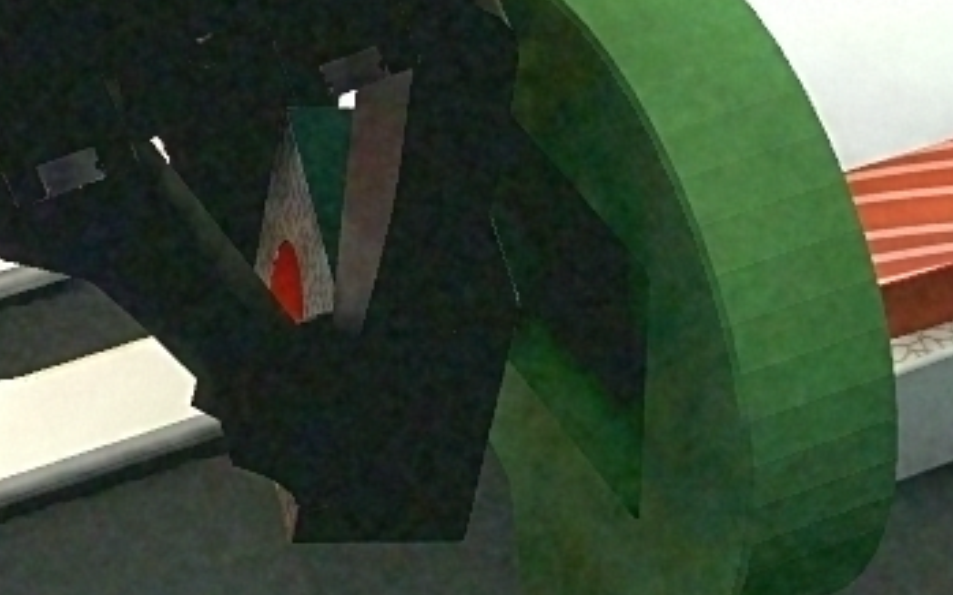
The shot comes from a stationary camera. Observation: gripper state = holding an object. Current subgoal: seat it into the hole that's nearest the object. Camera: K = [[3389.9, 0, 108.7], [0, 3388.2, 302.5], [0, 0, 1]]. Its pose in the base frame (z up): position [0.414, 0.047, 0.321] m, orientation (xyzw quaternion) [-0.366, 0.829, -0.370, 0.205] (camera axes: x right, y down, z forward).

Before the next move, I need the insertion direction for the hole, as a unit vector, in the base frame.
[-0.31, -0.95, 0.00]

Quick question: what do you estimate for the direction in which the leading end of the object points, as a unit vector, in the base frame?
[-0.54, -0.82, -0.17]

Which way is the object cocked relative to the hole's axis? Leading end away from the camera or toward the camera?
toward

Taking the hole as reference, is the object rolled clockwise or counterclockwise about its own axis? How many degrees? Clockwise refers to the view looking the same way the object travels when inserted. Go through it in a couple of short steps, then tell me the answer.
Across its leading end, its midline runs from [434, 441] to [488, 200]
Matched to the hole, that would run from [435, 445] to [487, 196]
So it's rolled about 2° clockwise
Final answer: clockwise, 2 degrees

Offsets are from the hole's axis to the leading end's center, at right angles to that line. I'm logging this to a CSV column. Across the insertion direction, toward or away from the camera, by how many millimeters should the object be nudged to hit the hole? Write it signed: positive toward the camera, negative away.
2.8

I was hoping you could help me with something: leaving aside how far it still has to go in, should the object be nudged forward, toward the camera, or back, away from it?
forward

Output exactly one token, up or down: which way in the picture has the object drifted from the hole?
up

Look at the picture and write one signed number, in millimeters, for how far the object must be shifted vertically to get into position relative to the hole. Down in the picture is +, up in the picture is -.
+1.8 mm

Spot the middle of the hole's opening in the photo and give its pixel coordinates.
[564, 306]

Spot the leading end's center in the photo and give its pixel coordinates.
[460, 324]

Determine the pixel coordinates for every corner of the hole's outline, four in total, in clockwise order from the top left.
[489, 90], [649, 273], [639, 524], [489, 335]

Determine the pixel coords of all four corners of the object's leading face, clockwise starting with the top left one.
[456, 103], [523, 304], [464, 548], [405, 342]

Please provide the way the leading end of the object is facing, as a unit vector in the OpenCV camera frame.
[0.99, 0.00, 0.16]

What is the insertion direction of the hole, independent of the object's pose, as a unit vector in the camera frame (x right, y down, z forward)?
[0.92, -0.29, 0.25]

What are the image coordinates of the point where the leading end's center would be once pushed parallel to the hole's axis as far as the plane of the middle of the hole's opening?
[550, 294]

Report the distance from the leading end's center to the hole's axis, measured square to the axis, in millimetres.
3.4 mm
